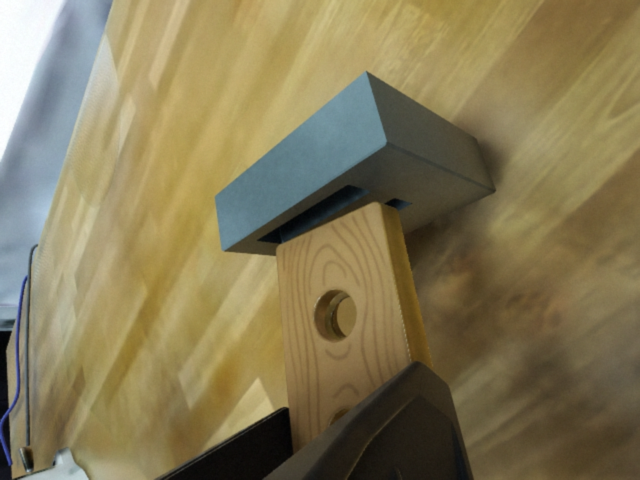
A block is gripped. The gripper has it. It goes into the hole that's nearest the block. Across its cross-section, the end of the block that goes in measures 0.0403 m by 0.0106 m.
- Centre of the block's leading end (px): [331, 225]
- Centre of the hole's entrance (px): [310, 218]
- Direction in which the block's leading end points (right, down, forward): [-0.13, -0.92, 0.36]
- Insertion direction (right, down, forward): [-0.20, -0.92, 0.33]
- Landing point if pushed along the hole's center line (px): [328, 213]
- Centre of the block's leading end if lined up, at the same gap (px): [312, 230]
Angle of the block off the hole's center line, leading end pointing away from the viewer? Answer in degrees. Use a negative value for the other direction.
3
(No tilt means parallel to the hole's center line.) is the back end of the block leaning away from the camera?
no
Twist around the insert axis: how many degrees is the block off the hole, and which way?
4°, clockwise
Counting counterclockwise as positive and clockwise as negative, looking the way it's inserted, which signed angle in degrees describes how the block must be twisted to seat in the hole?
4°
